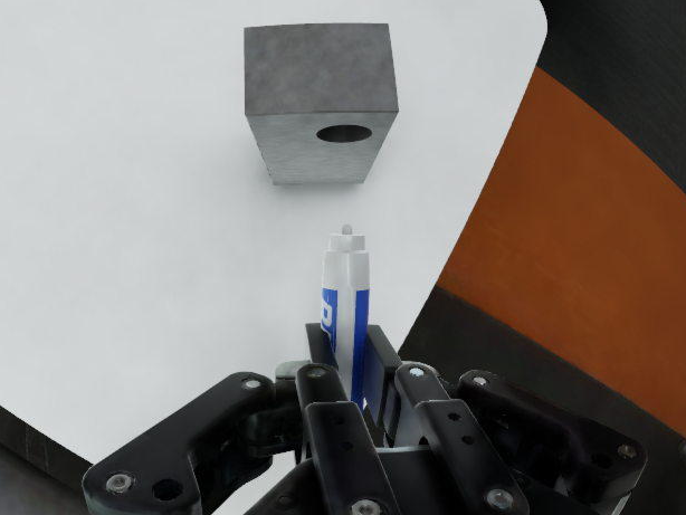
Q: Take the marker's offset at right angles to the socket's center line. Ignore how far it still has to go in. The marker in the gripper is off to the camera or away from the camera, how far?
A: Away from the camera, 11.6 mm.
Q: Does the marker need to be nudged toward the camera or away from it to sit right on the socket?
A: Toward it
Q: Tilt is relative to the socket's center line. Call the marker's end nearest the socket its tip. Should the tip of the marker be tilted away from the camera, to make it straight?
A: Yes
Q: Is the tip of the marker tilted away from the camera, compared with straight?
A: No
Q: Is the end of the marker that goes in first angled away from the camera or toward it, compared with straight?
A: toward
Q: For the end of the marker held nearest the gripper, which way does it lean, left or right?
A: left
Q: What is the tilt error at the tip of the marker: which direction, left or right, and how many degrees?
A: Right, 2.9°
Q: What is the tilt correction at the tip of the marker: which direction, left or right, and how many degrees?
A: Left, 2.9°
